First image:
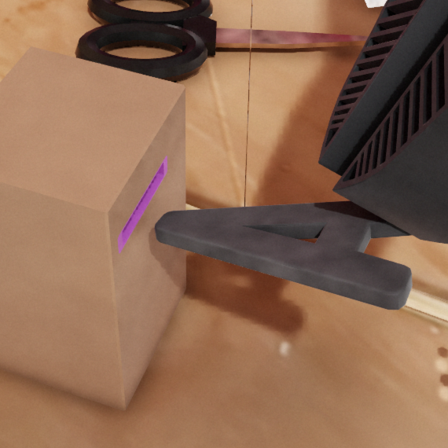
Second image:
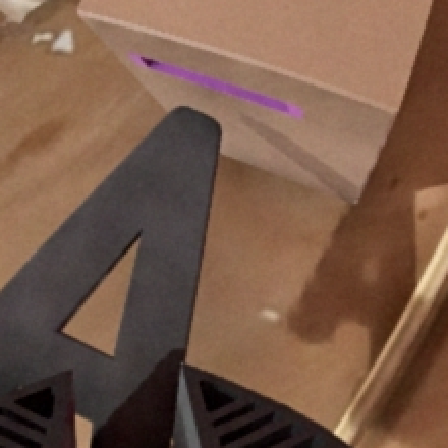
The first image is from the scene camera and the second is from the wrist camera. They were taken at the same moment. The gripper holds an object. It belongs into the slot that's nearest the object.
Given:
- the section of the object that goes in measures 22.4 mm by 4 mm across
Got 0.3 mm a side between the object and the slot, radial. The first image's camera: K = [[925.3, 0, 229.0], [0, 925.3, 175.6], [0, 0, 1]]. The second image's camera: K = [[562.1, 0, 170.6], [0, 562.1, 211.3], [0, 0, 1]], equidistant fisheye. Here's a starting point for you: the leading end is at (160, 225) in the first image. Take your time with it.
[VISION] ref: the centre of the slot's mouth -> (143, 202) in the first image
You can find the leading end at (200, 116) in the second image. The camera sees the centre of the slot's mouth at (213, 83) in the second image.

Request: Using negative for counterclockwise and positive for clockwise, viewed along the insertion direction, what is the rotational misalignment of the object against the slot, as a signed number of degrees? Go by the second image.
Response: +15°

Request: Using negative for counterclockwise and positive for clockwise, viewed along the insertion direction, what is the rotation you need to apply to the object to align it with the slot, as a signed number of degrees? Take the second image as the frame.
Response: -15°

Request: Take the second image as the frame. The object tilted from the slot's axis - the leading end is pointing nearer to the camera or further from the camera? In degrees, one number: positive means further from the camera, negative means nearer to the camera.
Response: 14

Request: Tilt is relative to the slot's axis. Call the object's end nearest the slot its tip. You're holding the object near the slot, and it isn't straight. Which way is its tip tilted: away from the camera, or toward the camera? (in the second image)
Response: away

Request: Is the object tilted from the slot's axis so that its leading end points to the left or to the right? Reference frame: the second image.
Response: right

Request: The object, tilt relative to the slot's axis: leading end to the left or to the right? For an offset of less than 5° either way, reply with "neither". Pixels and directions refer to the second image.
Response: neither

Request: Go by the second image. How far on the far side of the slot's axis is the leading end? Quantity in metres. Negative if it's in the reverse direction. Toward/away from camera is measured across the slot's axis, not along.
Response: 0.0047

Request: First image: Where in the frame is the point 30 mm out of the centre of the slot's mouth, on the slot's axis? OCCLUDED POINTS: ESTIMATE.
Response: (273, 239)

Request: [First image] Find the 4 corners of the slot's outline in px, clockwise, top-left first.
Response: (163, 161), (164, 176), (122, 246), (121, 232)

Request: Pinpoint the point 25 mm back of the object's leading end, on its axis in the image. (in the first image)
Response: (265, 235)

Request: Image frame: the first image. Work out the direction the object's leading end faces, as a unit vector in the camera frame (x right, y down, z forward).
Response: [-0.92, -0.06, 0.38]

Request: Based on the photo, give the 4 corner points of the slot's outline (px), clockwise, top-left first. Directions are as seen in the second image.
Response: (138, 55), (287, 104), (289, 114), (147, 67)

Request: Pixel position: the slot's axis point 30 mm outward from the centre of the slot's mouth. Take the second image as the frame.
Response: (132, 278)

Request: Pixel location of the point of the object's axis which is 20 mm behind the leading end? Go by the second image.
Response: (141, 233)

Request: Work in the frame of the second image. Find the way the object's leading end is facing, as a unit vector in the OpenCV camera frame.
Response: [0.43, -0.87, 0.26]

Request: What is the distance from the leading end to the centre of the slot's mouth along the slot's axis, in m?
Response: 0.0043

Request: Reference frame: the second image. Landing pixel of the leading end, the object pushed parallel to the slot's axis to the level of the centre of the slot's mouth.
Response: (210, 91)

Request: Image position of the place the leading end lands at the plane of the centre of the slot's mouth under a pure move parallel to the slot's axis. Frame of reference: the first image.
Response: (142, 220)

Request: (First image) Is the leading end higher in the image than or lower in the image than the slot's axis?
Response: lower

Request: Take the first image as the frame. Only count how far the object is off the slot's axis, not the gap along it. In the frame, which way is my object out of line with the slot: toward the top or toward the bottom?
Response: bottom
